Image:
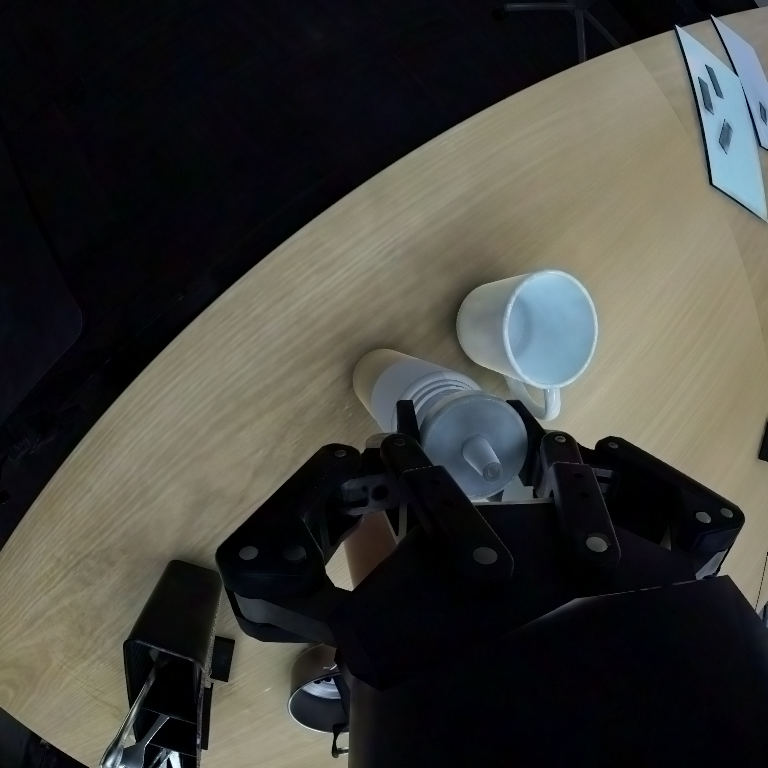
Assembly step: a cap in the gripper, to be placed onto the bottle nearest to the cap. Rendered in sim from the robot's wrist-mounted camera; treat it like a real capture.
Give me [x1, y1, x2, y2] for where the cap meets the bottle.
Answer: [390, 350, 570, 530]
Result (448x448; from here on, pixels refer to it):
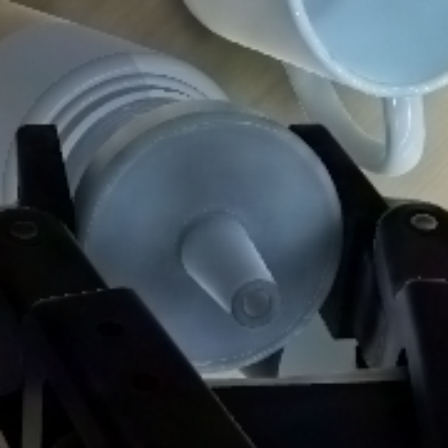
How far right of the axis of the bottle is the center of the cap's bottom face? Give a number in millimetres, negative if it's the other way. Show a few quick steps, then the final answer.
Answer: Leading end at (199, 228), bottle at (161, 204)
Gap along the axis ≈ 19.9 mm
Pushed straight on, it lands at (151, 194)
Its miss has a component of 10.2 px left
Scale that way ≈ 5.45 px/mm
Offset = 10.2 / 5.45 = 1.9 mm
Final answer: -1.9
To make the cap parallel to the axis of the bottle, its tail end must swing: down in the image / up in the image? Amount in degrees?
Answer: Down, 2°
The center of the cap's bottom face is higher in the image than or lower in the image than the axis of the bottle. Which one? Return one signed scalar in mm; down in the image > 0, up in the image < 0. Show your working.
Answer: Leading end at (199, 228), bottle at (161, 204)
Gap along the axis ≈ 19.9 mm
Pushed straight on, it lands at (151, 194)
Its miss has a component of 10.8 px up in the image
Scale that way ≈ 5.64 px/mm
Offset = 10.8 / 5.64 = 1.9 mm
Final answer: -1.9
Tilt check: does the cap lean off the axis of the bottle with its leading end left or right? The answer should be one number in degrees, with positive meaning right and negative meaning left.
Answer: 12
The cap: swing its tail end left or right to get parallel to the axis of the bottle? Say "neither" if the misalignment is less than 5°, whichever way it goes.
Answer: Right
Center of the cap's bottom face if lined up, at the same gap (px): (209, 239)
